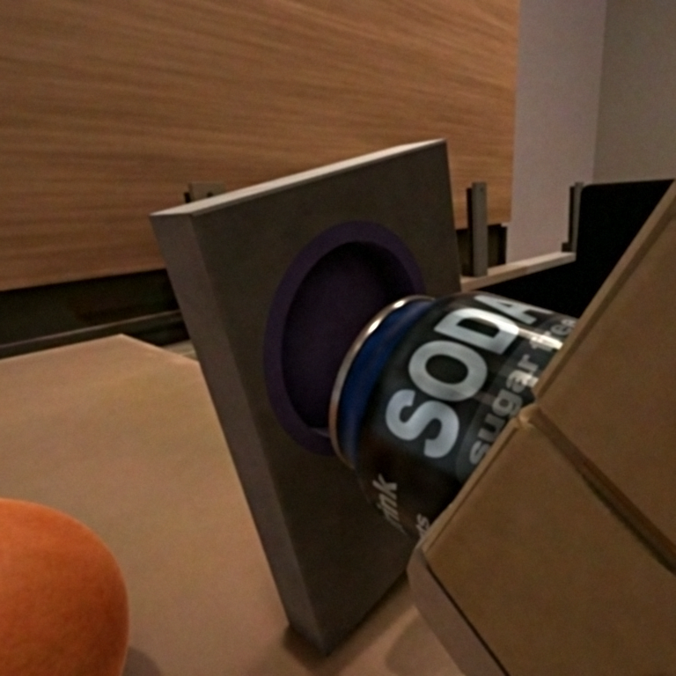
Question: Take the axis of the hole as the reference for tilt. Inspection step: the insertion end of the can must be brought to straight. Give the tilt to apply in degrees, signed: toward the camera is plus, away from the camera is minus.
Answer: -3°
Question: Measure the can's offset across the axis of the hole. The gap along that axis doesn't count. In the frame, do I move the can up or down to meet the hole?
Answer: up
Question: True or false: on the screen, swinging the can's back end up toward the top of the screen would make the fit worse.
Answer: False
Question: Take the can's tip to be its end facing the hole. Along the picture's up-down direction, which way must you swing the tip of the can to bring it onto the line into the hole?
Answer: Downward
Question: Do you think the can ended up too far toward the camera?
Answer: No
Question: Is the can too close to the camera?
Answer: No.
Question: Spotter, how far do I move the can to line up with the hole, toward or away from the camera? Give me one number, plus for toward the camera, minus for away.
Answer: +6.7 mm
